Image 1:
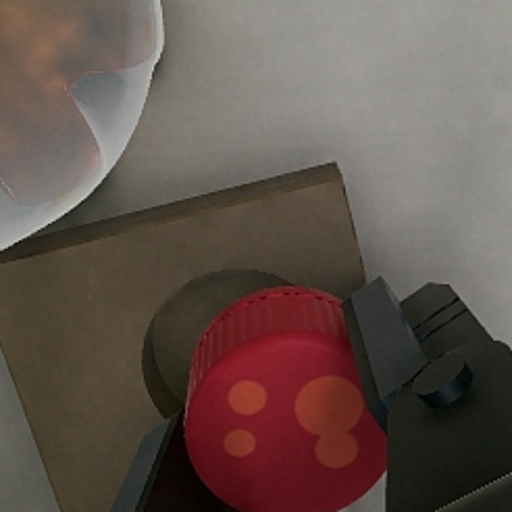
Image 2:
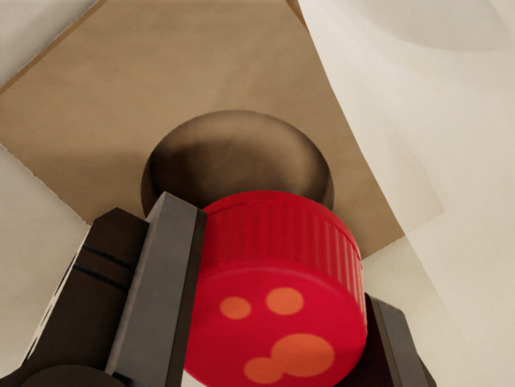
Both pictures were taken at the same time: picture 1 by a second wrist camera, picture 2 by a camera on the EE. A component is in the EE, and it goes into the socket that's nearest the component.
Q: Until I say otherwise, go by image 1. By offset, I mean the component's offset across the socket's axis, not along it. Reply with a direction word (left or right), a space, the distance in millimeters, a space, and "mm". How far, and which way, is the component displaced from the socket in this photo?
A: right 7.8 mm

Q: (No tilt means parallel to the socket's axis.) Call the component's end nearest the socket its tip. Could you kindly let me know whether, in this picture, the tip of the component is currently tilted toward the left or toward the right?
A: The tip is tilted toward the left.

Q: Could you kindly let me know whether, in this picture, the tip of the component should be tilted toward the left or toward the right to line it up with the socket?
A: The tip should be tilted toward the right.

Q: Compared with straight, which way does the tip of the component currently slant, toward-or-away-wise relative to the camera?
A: Toward the camera

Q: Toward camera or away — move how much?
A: 2.8 mm away from the camera.

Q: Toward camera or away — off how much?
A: 2.8 mm toward the camera.
